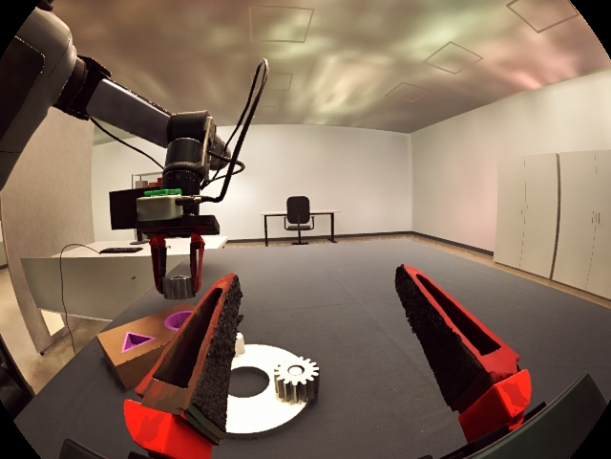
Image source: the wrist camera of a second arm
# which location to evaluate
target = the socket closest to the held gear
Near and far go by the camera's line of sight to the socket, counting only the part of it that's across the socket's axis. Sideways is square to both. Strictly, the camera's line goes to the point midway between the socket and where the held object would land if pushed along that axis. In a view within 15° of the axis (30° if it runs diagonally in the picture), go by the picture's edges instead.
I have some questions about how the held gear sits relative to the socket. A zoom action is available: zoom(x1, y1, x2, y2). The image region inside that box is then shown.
zoom(120, 250, 220, 350)
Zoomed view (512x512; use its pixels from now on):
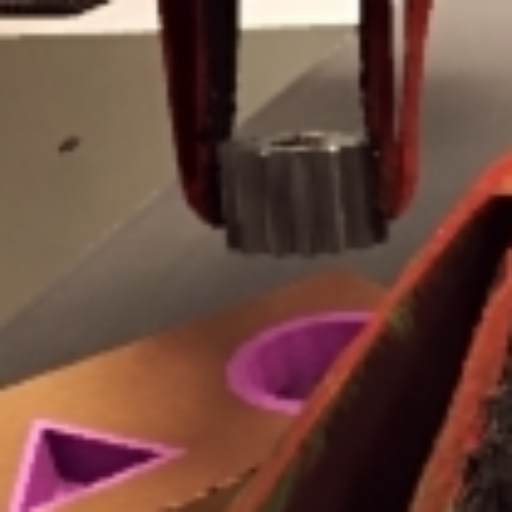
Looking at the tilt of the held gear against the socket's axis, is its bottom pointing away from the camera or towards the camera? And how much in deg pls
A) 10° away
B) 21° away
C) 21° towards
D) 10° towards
D
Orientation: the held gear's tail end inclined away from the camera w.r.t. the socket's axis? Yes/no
Yes
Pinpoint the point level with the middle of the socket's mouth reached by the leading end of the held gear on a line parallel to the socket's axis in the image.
(331, 358)
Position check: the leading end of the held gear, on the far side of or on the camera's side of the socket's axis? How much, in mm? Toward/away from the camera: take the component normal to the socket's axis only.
Can't tell exactly from this view: probably between 2.0 mm to the camera's side and 10.0 mm to the far side. A closer look or another angle would help.
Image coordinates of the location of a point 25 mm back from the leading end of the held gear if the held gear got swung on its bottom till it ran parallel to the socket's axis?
(291, 147)
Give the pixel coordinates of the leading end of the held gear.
(307, 241)
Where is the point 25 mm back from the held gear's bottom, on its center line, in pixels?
(298, 143)
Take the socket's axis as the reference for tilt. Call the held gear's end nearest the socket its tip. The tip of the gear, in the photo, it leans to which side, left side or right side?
left
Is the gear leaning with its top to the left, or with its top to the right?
Top to the right
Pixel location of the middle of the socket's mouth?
(329, 358)
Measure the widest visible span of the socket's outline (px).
170 px
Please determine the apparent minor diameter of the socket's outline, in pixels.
78 px
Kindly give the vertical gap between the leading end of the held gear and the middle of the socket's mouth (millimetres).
33.3 mm
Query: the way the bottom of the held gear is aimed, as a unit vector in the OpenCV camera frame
[0.04, 1.00, -0.06]
